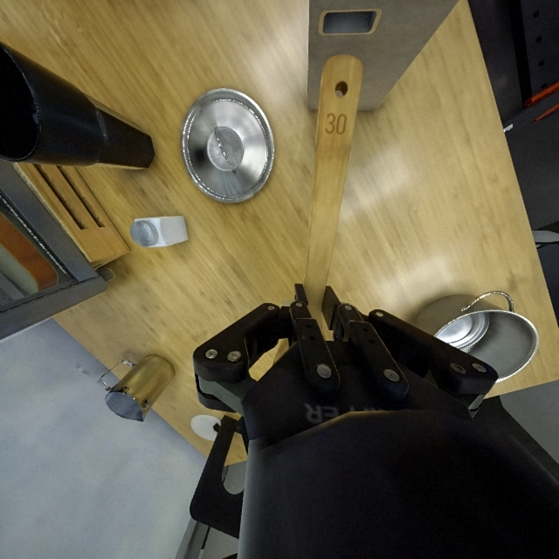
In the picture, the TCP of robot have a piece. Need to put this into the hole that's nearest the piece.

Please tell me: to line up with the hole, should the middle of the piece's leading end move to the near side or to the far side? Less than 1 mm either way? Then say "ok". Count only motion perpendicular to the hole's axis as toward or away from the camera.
far side
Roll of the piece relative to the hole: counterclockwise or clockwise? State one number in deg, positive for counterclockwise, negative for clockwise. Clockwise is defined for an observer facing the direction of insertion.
-7
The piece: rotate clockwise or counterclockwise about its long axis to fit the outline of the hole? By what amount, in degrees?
counterclockwise, 7 degrees
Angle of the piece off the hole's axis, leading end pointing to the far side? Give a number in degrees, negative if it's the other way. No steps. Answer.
2
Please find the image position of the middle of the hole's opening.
(348, 23)
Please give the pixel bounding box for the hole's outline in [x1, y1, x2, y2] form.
[322, 10, 378, 33]
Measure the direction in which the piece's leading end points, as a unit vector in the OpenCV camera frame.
[0.07, -0.94, -0.33]
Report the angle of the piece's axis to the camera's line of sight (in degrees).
61 degrees
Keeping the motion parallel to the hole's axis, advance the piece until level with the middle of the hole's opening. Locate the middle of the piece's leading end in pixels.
(348, 20)
